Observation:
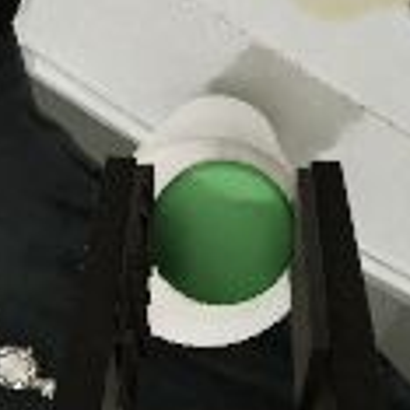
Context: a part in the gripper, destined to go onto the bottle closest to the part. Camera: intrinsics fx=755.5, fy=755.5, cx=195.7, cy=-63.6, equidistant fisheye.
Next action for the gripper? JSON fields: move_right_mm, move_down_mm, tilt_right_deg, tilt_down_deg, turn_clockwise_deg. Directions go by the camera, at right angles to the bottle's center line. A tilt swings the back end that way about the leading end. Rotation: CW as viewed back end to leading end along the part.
{"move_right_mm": -4.7, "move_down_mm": 16.2, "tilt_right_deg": 0, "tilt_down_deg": 6, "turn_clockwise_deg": 0}
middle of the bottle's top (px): (204, 261)
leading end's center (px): (221, 220)
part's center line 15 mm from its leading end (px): (221, 228)
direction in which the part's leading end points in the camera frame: [0.03, 0.25, 0.97]
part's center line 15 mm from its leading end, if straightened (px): (221, 235)
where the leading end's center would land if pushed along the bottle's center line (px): (221, 204)
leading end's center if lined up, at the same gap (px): (202, 282)
